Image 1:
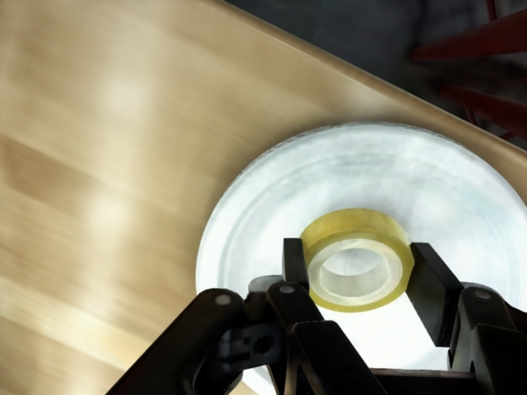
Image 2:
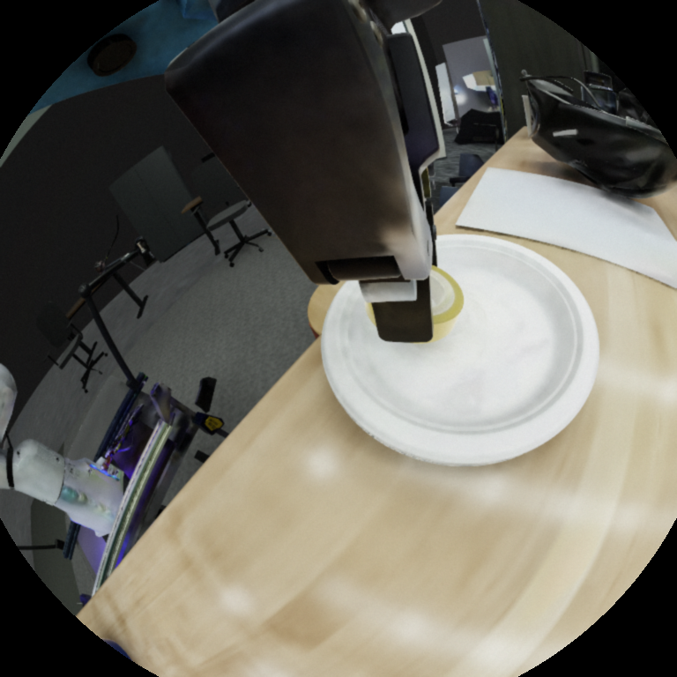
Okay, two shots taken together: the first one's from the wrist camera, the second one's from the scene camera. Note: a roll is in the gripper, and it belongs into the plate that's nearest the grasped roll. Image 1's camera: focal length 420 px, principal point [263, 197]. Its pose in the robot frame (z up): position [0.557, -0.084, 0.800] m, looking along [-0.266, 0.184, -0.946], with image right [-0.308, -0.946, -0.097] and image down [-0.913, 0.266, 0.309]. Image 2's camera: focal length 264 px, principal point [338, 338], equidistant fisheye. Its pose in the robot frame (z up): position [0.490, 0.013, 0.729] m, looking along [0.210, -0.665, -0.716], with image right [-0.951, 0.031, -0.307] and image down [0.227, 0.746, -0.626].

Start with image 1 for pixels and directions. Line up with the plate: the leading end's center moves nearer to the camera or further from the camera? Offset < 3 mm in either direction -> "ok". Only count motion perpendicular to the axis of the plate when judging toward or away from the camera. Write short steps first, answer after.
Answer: Image 1: leading end at [350, 252], plate at [360, 297]
Image 2: leading end at [411, 306], plate at [463, 308]
Let g be the gap along the axis, d the offset away from image 1's camera, and s the offset to the right in image 1
s ≈ 0.1 mm
In image 1 it looks -18.5 mm out along the axis: 0.53 g + 0.85 d = -18.5
In image 2 it looks -25.4 mm across the axis (right is positive): 0.94 d - 0.34 s = -25.4
Solving: g = 8.4 mm, d = -27.0 mm
Answer: further

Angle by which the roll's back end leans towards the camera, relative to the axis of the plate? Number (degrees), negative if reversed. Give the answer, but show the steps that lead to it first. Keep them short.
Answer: Leading end at [350, 252]
10 mm back along its center line: [353, 269]
If it were straight, that would be at [353, 263]
The difference has a component of 6.8 px further from the camera
At about 2.29 px/mm, that's 6.8 / 2.29 = 3.0 mm
Its back end leans asin(3.0 / 10) = 17° that way, so its leading end points nearer to the camera
Answer: -17

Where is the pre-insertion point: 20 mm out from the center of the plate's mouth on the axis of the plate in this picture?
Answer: [366, 323]

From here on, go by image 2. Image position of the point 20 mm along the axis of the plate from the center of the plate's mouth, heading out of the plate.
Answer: [463, 277]

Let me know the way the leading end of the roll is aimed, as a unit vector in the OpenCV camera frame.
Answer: [0.01, 0.63, 0.77]

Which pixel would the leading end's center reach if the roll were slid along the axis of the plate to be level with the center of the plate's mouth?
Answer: [413, 318]

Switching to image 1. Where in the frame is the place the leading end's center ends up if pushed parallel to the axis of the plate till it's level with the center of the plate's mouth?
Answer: [348, 243]

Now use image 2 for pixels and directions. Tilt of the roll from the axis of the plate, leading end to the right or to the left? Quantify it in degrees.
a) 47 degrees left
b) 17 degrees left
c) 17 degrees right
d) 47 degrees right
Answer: b

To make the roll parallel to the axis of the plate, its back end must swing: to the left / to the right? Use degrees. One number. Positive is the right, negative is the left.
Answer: -17
